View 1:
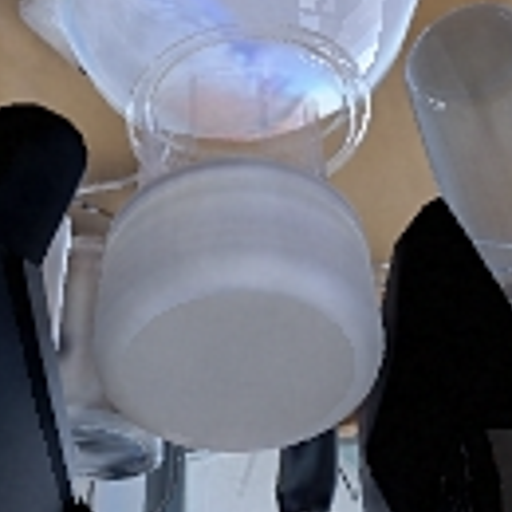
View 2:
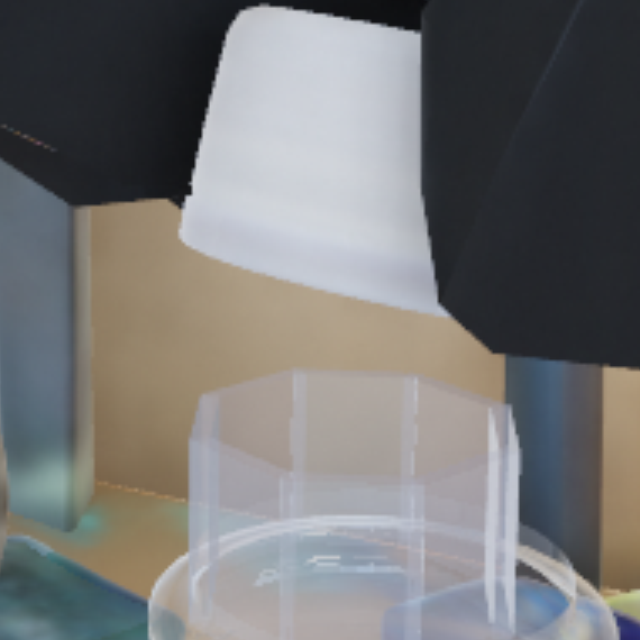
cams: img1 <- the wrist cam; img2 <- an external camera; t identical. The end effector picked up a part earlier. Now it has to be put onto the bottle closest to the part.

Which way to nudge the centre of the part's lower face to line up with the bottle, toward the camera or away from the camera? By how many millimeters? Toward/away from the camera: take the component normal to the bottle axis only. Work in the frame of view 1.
Away, 2.5 mm
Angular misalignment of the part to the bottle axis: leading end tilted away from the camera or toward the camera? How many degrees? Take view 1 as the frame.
Away, 15°
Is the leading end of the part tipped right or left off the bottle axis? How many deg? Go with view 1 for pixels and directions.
0°
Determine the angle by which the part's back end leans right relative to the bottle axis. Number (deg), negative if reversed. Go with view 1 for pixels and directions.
0
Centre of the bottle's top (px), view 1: (234, 207)
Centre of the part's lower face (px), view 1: (235, 261)
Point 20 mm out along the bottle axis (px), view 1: (238, 349)
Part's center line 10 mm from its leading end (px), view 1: (237, 323)
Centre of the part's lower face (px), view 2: (381, 281)
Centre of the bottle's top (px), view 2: (353, 421)
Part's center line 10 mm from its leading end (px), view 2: (410, 144)
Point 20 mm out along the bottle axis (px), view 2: (359, 148)
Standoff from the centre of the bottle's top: 9.9 mm
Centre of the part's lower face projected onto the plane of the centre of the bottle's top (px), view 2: (378, 414)
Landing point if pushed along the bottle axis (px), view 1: (233, 195)
